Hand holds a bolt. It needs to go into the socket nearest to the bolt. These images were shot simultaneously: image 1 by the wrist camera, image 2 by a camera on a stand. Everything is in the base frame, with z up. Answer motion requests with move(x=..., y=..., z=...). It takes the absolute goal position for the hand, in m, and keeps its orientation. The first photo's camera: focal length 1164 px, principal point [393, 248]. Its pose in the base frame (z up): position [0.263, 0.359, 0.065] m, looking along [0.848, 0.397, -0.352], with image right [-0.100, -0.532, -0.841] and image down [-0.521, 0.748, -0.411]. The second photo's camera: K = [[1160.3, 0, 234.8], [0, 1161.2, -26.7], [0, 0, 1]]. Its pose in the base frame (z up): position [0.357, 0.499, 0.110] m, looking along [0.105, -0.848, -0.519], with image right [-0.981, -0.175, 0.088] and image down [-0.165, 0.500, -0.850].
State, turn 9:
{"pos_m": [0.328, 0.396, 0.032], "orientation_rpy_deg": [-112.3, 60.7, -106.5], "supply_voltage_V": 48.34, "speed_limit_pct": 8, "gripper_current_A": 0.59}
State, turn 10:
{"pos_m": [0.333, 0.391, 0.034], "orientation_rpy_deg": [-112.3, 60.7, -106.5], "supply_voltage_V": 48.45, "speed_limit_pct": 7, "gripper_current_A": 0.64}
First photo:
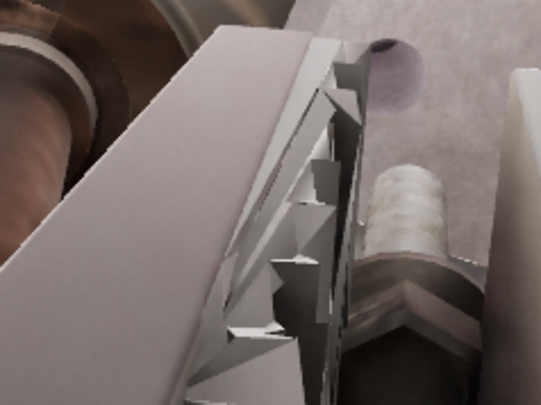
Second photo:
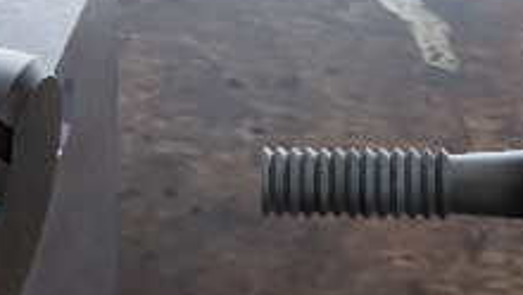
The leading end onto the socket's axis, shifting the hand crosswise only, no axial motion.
move(x=0.333, y=0.388, z=0.035)

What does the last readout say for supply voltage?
48.45 V

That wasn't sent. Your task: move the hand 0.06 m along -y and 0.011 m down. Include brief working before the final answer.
Now at [0.333, 0.391, 0.034]
Move by [0.000, -0.060, -0.011]
x: 0.333 + 0.000 = 0.333
y: 0.391 - 0.060 = 0.331
z: 0.034 - 0.011 = 0.023
So: move(x=0.333, y=0.331, z=0.023)

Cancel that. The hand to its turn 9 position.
move(x=0.328, y=0.396, z=0.032)
